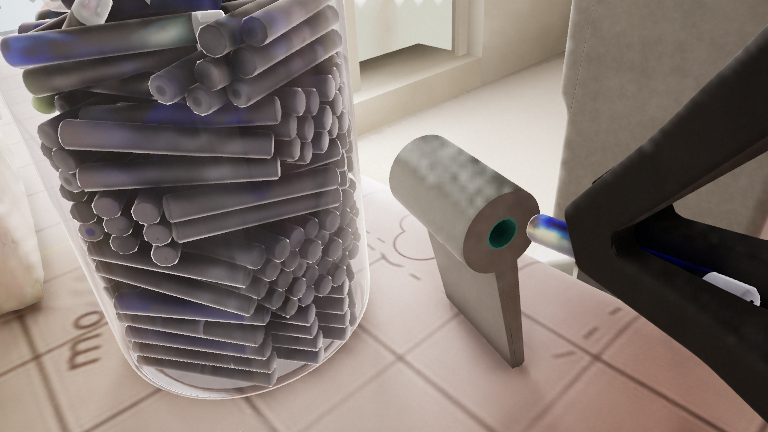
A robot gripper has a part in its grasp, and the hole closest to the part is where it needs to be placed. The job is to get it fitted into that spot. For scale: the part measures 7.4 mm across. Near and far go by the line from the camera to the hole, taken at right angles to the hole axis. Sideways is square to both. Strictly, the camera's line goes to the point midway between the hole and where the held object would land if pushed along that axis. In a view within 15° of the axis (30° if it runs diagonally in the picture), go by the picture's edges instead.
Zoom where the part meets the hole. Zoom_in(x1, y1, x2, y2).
zoom_in(440, 130, 610, 300)
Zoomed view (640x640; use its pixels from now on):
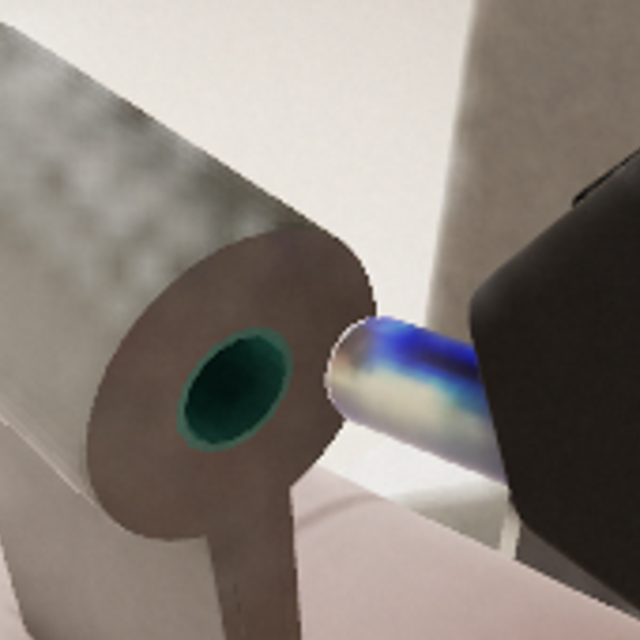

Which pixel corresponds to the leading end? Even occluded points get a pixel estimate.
(365, 367)

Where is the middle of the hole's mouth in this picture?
(235, 390)

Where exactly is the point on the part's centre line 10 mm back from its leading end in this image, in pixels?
(475, 408)

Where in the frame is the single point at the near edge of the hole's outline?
(202, 366)

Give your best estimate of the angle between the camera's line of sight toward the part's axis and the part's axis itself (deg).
45°

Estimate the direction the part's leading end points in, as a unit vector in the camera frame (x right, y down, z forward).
[-0.43, -0.24, 0.87]

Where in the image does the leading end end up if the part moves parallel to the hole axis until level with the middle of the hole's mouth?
(254, 287)

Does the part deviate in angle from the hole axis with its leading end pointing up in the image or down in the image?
Down

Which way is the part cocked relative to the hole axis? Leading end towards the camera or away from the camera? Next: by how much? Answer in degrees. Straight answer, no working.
Away, 10°

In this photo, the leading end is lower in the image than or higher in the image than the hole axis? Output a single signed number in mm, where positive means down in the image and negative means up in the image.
-6.7

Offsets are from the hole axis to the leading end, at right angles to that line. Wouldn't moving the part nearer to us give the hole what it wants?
No

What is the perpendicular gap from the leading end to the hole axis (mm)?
8.6 mm
